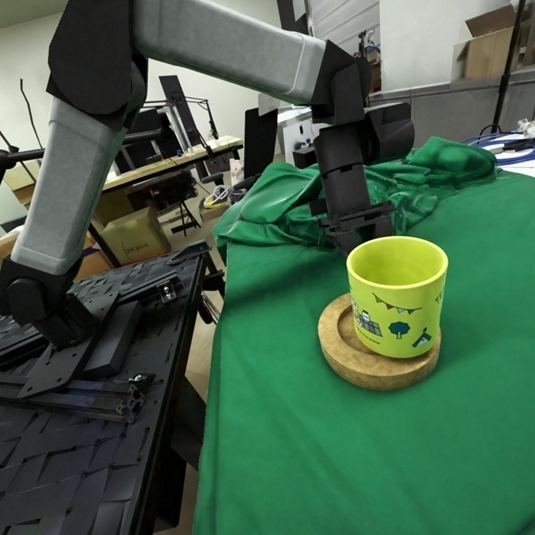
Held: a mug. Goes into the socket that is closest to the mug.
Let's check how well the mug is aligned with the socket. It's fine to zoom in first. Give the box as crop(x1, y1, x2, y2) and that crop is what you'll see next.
crop(270, 200, 510, 440)
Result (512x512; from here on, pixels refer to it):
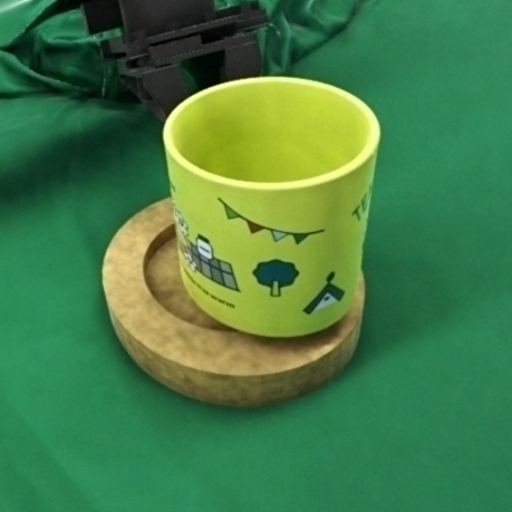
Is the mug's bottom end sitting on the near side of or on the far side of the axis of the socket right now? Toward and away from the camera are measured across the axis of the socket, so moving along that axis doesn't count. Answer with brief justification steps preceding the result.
Leading end at [263, 273], socket at [222, 266]
Gap along the axis ≈ 12.1 mm
Pushed straight in, it lands at [264, 288]
Its miss has a component of 19.8 px to the near side
Scale that way ≈ 1.37 px/mm
Offset = 19.8 / 1.37 = 14.5 mm
Answer: near side
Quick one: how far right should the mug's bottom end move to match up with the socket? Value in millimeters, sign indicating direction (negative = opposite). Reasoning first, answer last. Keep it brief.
Leading end at [263, 273], socket at [222, 266]
Gap along the axis ≈ 12.1 mm
Pushed straight in, it lands at [264, 288]
Its miss has a component of 41.1 px right
Scale that way ≈ 1.94 px/mm
Offset = 41.1 / 1.94 = 21.2 mm
Answer: -21.2
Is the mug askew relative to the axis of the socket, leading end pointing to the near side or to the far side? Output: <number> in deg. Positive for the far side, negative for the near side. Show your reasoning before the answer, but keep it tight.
Leading end at [263, 273]
50 mm back along its center line: [263, 202]
If it were straight, that would be at [263, 203]
The difference has a component of 0.6 px to the far side
At about 1.38 px/mm, that's 0.6 / 1.38 = 0.4 mm
Its tail end leans asin(0.4 / 50) = 0° that way
Answer: 0
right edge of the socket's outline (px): [310, 270]
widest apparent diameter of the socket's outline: 168 px
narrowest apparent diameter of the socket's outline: 118 px
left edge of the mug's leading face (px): [182, 268]
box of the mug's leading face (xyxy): [182, 220, 355, 339]
